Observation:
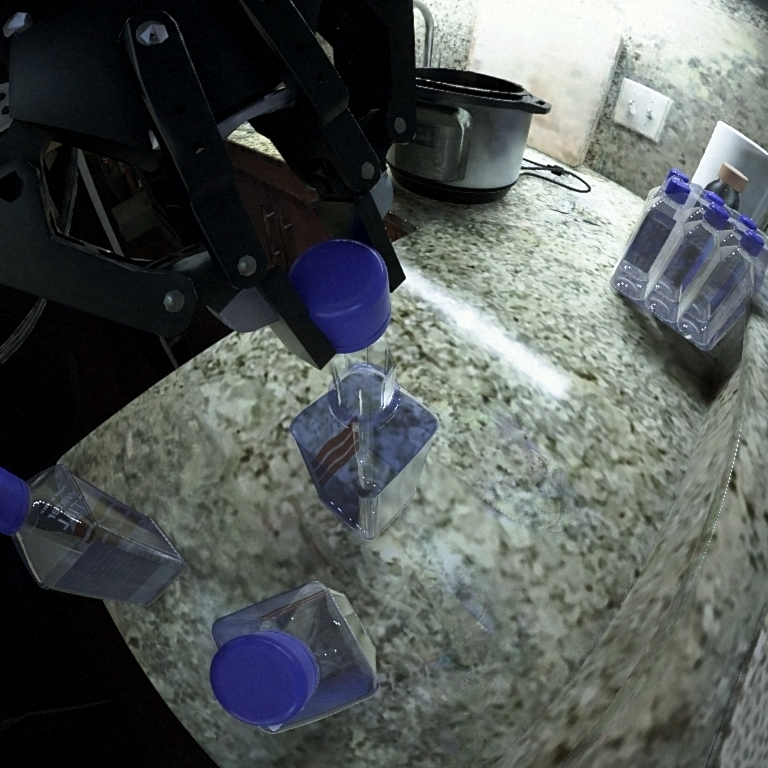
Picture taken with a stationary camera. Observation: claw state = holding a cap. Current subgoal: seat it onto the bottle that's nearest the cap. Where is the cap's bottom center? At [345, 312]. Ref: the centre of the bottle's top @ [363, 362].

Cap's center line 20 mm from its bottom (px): [335, 276]
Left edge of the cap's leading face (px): [300, 317]
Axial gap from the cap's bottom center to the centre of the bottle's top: 26.0 mm
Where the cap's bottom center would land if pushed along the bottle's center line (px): [348, 358]
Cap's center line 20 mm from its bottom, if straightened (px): [342, 267]
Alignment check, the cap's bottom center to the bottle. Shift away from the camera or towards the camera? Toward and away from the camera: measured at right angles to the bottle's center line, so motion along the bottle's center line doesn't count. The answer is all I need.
Towards
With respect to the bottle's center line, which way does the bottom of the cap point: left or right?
Right
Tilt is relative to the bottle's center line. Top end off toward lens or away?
toward
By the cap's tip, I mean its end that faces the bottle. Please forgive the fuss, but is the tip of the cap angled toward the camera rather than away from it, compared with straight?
No
